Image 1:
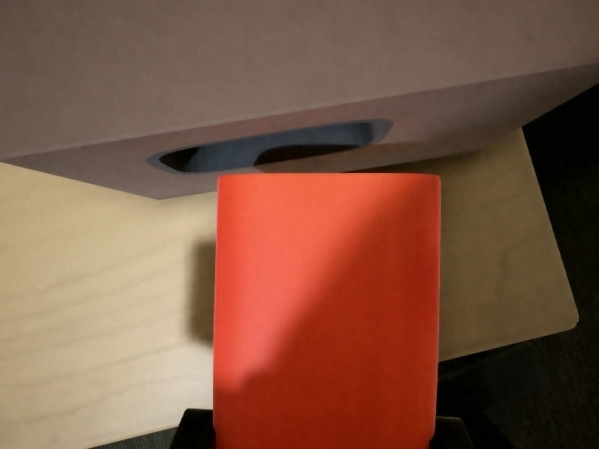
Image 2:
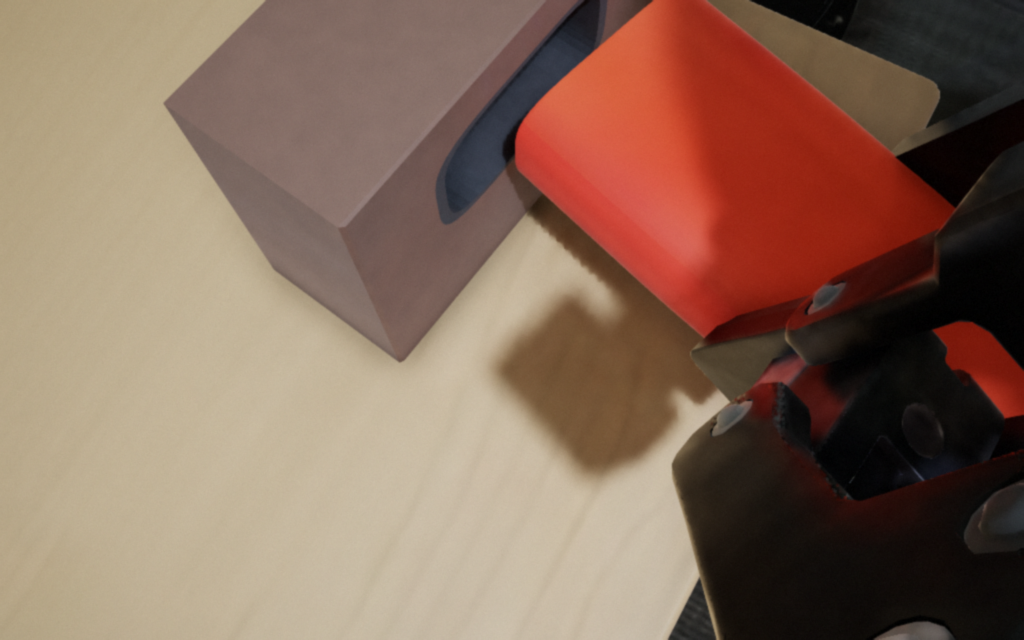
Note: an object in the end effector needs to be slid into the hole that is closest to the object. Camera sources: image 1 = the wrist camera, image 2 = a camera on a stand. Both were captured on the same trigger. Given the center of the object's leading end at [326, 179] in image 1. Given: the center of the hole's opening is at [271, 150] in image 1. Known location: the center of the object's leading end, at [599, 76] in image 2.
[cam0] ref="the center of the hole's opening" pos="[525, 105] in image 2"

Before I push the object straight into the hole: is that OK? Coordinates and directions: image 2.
Not yet. Tilt the object's back end 8.1° up in the image and 4.1° farther from the camera, pivoting on its leading end. Shift the object 10.5 mm down in the image and 1.9 mm closer to the camera. Then push it straight in.
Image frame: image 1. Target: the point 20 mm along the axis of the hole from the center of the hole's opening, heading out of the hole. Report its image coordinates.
[285, 247]
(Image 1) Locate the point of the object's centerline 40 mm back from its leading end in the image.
[323, 388]
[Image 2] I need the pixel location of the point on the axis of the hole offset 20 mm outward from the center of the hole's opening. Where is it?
[621, 166]
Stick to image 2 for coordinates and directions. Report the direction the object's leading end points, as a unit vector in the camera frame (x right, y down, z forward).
[-0.69, -0.67, 0.26]
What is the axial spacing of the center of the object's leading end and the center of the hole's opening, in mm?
8.0 mm
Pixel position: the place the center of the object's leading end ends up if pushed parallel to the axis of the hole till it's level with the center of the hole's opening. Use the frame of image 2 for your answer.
[560, 53]
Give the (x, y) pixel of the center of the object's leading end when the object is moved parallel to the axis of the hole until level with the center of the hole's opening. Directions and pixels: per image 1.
[320, 138]
